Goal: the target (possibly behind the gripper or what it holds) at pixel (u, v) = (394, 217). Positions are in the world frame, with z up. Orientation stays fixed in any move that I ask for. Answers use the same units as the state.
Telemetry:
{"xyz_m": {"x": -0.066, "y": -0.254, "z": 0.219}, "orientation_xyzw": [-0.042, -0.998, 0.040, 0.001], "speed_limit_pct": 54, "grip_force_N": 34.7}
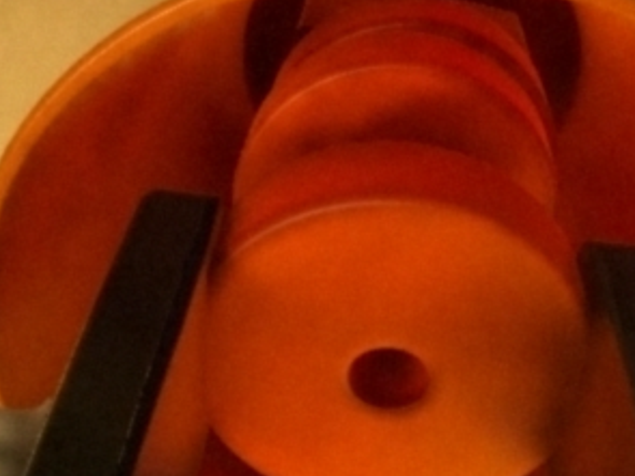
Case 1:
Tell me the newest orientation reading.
[-0.042, -0.998, 0.040, 0.001]
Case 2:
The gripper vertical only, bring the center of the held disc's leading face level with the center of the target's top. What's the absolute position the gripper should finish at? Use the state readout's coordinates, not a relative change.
{"x": -0.066, "y": -0.254, "z": 0.202}
